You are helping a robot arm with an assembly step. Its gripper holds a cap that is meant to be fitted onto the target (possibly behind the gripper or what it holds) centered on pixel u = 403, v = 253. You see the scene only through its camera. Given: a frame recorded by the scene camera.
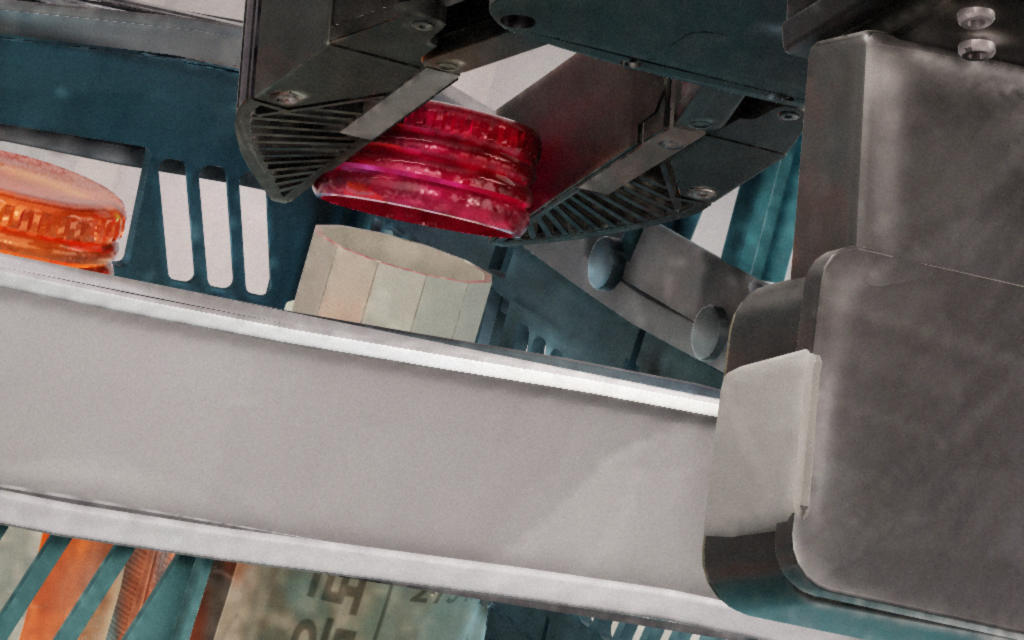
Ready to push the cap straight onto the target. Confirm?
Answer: No. Swing the cap's top 4.4° right and 12.4° to the near side, pivoting on its leading end. Then slide it straight on.
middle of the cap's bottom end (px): (417, 218)
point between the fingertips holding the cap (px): (393, 156)
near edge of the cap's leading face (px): (417, 211)
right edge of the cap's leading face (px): (523, 240)
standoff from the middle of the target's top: 7 mm
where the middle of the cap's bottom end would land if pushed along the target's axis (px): (406, 254)
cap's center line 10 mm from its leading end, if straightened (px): (432, 164)
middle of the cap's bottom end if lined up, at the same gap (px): (414, 217)
